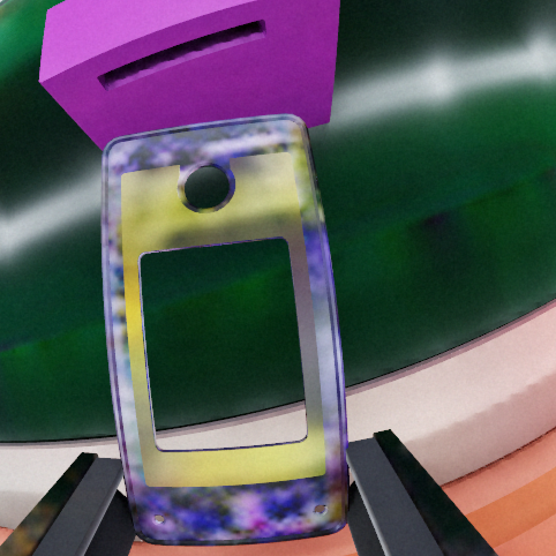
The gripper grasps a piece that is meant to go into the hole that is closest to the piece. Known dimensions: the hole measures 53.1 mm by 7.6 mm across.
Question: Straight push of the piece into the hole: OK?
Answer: No. Tilt the piece's tail end 9° to the right and 6° toward the viewer, pivoting on its leading end. Twist it 5° anticlockwise, as seen from its tail end. Then push it straight in.

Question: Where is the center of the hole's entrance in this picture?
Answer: [181, 53]

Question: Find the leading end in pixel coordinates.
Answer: [202, 127]

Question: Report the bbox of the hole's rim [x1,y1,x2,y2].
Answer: [96, 18, 267, 91]

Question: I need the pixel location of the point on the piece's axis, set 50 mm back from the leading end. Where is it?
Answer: [221, 331]

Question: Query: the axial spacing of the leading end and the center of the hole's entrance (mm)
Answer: 30.1 mm

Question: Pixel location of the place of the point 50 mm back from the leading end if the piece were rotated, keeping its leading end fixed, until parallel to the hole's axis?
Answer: [257, 323]

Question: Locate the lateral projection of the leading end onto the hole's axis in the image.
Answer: [203, 126]

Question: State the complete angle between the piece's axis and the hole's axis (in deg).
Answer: 11°
